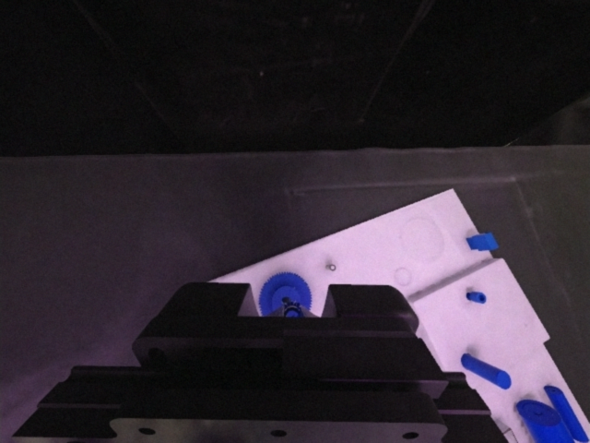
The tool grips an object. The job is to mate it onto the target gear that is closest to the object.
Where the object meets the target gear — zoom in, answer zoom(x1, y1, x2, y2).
zoom(250, 240, 350, 340)
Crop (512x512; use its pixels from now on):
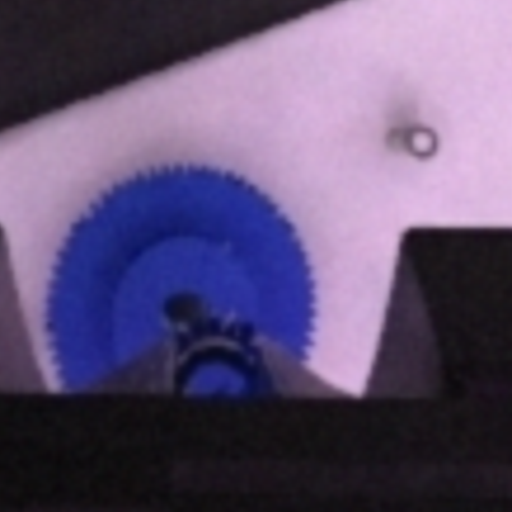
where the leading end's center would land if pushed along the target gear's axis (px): (200, 335)
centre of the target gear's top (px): (185, 316)
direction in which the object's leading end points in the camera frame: [-0.03, 0.31, 0.95]
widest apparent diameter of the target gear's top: 168 px
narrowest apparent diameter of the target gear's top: 153 px
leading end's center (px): (215, 377)
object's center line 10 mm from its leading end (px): (215, 387)

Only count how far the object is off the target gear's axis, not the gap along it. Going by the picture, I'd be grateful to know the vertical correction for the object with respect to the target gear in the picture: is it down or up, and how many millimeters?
Up, 3.8 mm

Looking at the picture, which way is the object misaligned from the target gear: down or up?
Down

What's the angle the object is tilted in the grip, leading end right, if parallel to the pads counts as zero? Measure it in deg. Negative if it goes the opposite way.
-1

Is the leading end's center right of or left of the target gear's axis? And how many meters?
right, 0.0033 m

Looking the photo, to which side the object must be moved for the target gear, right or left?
Left
